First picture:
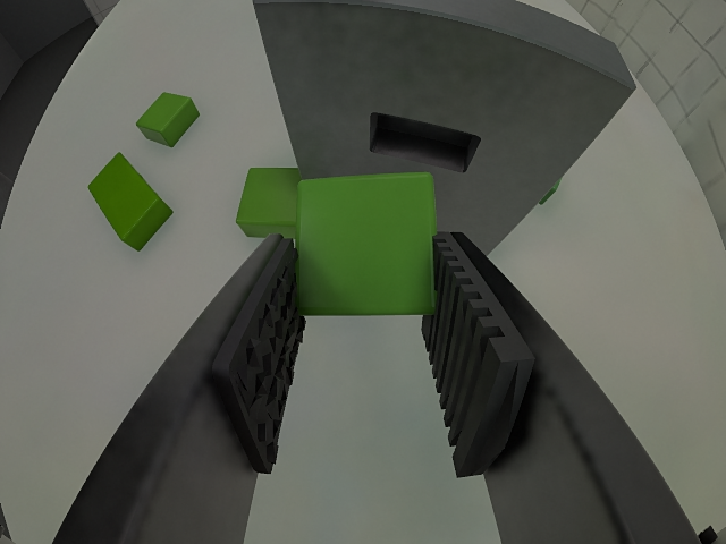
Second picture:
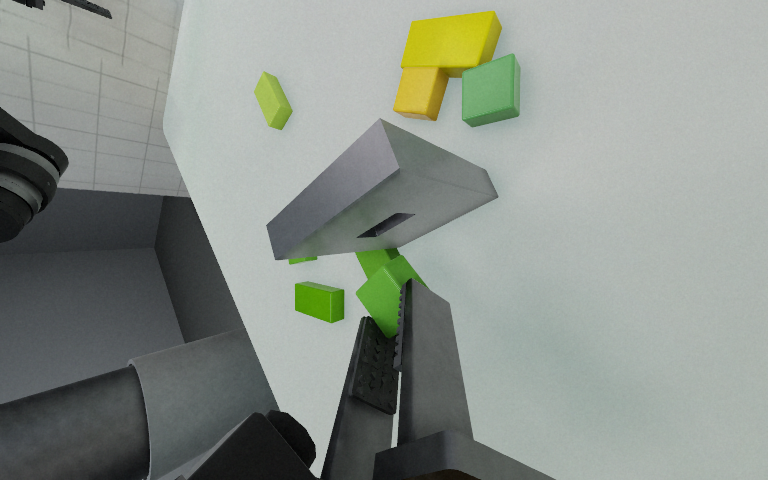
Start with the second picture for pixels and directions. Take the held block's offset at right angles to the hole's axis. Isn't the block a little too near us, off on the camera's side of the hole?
No

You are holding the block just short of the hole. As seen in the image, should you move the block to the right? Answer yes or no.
Yes

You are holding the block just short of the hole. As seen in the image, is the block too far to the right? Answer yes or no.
No

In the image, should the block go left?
No

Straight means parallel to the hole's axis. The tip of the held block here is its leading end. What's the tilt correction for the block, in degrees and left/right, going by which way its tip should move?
18° right

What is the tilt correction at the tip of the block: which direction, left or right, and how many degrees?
Right, 18°

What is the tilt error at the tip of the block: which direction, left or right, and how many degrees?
Left, 18°
